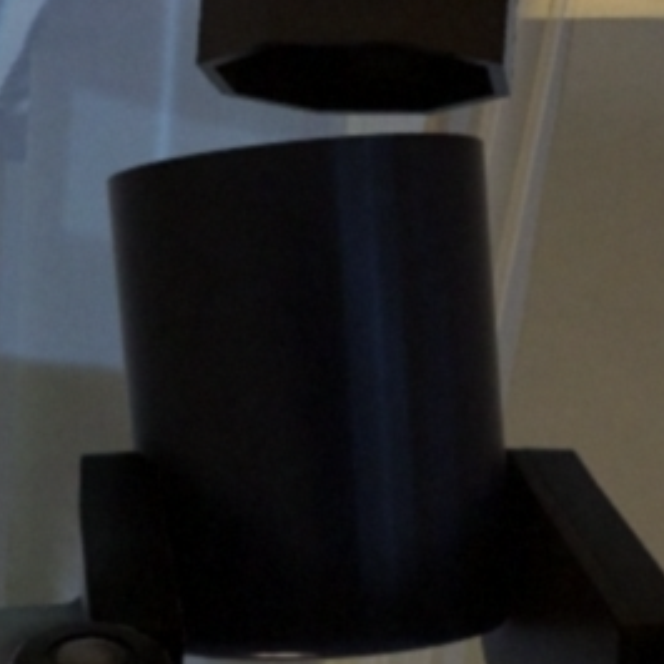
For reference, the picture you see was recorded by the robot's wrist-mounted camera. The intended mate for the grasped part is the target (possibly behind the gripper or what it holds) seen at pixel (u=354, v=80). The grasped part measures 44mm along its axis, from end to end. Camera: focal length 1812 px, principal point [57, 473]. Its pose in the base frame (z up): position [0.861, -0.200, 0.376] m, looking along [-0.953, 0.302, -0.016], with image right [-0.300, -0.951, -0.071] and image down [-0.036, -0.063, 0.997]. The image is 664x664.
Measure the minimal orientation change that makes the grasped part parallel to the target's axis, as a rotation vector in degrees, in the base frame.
[-8, 6, 0]

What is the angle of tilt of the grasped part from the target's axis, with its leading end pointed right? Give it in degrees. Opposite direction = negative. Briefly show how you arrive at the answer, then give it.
Leading end at [292, 162]
30 mm back along its center line: [318, 485]
If it were straight, that would be at [269, 486]
The difference has a component of 48.7 px right
At about 10.88 px/mm, that's 48.7 / 10.88 = 4.5 mm
Its rear end leans asin(4.5 / 30) = 9° that way, so its leading end points left
=> -9

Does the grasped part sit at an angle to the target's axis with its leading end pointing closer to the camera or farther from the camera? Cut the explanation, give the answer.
Closer

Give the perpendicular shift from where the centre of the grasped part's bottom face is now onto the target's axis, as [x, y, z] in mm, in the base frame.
[2.1, -5.6, 0.0]

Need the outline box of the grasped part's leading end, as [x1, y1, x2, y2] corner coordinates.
[106, 131, 483, 187]

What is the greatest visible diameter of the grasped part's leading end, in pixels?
379

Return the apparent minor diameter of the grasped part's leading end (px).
41

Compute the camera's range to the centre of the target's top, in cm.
17.0 cm

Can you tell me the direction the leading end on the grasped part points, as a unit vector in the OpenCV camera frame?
[-0.09, -0.99, -0.05]

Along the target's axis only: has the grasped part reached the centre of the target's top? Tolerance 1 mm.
No

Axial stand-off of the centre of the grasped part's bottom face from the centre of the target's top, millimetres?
7.0 mm

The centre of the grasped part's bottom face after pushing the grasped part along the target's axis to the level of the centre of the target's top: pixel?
[297, 86]

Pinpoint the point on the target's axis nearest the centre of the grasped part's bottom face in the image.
[349, 158]
